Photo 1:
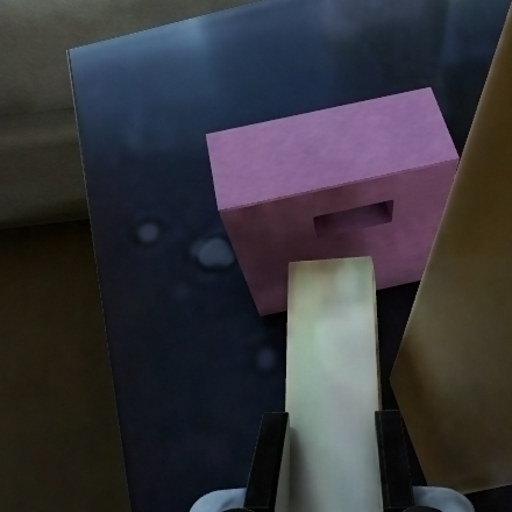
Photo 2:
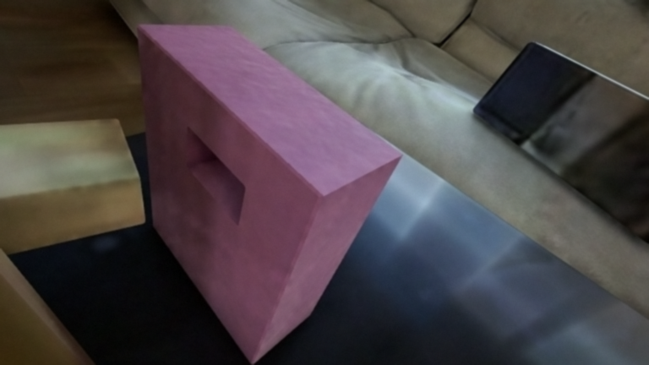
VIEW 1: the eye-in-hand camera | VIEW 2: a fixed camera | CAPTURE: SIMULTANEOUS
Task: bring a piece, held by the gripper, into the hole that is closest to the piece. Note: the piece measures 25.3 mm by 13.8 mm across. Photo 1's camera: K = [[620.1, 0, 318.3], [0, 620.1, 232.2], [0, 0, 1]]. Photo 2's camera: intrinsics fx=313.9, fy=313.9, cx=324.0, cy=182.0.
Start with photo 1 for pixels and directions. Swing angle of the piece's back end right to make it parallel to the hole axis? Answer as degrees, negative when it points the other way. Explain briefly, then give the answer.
Leading end at (332, 268)
50 mm back along its center line: (335, 435)
If it were straight, that would be at (373, 430)
The difference has a component of 38.3 px left
At about 3.68 px/mm, that's 38.3 / 3.68 = 10.4 mm
Its back end leans asin(10.4 / 50) = 12° that way, so its leading end points right
=> 12
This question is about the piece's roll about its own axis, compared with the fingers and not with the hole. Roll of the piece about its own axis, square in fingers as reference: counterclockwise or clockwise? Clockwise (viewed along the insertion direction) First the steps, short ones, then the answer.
Across its leading end, its midline runs from (292, 270) to (373, 265)
Square in the fingers, that would run from (291, 269) to (373, 267)
So it's rolled about 6° counterclockwise
=> Counterclockwise
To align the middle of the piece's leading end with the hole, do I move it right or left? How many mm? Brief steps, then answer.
Leading end at (332, 268), hole at (353, 219)
Gap along the axis ≈ 15.1 mm
Pushed straight in, it lands at (322, 226)
Its miss has a component of 32.6 px left
Scale that way ≈ 3.11 px/mm
Offset = 32.6 / 3.11 = 10.5 mm
=> Right, 10.5 mm
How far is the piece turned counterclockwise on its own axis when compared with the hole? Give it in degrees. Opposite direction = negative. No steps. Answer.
5
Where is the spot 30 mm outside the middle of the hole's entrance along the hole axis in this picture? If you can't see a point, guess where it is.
(377, 304)
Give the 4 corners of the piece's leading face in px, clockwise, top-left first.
(288, 261), (371, 255), (375, 274), (296, 279)
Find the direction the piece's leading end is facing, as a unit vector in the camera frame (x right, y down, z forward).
[0.00, -0.88, 0.48]
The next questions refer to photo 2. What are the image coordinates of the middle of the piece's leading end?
(131, 168)
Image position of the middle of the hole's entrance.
(212, 175)
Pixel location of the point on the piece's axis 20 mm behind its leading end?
(18, 184)
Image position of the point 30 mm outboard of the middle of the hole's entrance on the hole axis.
(73, 222)
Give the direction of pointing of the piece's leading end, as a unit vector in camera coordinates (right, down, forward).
[0.79, -0.18, 0.58]
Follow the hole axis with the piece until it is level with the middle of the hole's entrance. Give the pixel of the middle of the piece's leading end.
(191, 152)
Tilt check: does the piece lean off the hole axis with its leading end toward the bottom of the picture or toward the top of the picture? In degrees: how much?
Down, 9°
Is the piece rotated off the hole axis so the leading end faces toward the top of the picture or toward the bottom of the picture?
Down
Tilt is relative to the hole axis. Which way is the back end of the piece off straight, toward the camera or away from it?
Away from the camera, by 9°.
